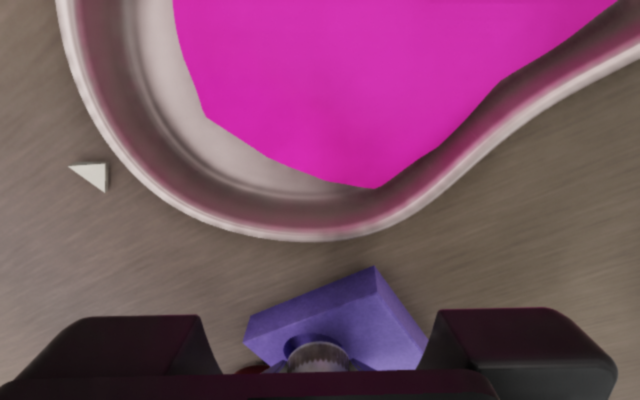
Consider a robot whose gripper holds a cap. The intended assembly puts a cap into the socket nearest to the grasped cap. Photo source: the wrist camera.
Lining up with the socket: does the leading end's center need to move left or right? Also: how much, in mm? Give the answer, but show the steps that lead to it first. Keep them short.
Leading end at [318, 364], socket at [314, 352]
Gap along the axis ≈ 5.9 mm
Pushed straight in, it lands at [319, 353]
Its miss has a component of 5.1 px right
Scale that way ≈ 2.02 px/mm
Offset = 5.1 / 2.02 = 2.5 mm
Answer: 2.5 mm left
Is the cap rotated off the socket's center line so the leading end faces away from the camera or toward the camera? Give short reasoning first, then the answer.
Leading end at [318, 364]
10 mm back along its center line: [319, 383]
If it were straight, that would be at [316, 386]
The difference has a component of 2.0 px toward the camera
At about 1.2 px/mm, that's 2.0 / 1.2 = 1.7 mm
Its back end leans asin(1.7 / 10) = 10° that way, so its leading end points away from the camera
Answer: Away
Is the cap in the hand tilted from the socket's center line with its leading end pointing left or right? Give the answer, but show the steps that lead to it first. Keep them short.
Leading end at [318, 364]
10 mm back along its center line: [319, 383]
If it were straight, that would be at [316, 386]
The difference has a component of 2.1 px right
At about 2.22 px/mm, that's 2.1 / 2.22 = 0.9 mm
Its back end leans asin(0.9 / 10) = 5° that way, so its leading end points left
Answer: Left
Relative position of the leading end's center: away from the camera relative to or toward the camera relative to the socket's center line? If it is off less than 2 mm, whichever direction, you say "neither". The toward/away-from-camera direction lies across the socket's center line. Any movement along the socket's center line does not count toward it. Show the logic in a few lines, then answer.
Leading end at [318, 364], socket at [314, 352]
Gap along the axis ≈ 5.9 mm
Pushed straight in, it lands at [319, 353]
Its miss has a component of 0.2 px toward the camera
Scale that way ≈ 1.2 px/mm
Offset = 0.2 / 1.2 = 0.2 mm
Answer: neither
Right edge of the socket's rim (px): [345, 355]
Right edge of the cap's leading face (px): [349, 365]
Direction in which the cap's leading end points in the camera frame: [-0.04, -0.38, 0.93]
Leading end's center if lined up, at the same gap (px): [313, 364]
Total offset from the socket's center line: 2.5 mm
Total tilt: 11 degrees
